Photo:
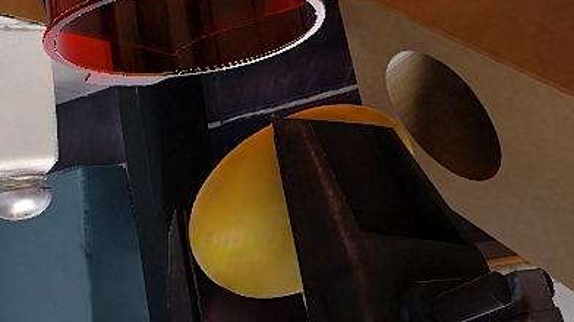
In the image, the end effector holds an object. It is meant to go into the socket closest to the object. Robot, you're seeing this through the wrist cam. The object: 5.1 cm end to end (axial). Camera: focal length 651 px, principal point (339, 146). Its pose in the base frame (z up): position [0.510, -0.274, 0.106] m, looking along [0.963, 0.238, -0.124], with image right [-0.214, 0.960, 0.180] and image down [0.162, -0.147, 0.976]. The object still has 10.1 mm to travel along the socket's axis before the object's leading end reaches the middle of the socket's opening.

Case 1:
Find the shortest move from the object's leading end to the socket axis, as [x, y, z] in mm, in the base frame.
[-0.6, 1.3, 2.3]
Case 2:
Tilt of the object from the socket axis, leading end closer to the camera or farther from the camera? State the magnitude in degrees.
Closer, 3°
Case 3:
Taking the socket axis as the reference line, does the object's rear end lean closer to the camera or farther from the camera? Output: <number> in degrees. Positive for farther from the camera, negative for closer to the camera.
+3
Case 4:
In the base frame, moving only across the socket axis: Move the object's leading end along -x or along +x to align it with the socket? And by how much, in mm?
-x, 0.6 mm
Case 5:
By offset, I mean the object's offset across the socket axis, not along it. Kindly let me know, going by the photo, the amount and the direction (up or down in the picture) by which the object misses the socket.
Up, 2.7 mm
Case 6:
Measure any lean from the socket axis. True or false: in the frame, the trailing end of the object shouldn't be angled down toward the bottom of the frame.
False
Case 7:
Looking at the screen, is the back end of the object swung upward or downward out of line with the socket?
upward
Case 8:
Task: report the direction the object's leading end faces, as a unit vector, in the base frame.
[0.02, 0.92, -0.39]
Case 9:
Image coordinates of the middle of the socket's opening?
(440, 118)
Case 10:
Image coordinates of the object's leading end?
(401, 134)
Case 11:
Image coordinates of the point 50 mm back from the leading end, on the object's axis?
(204, 262)
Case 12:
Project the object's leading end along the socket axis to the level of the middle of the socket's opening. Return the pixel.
(432, 109)
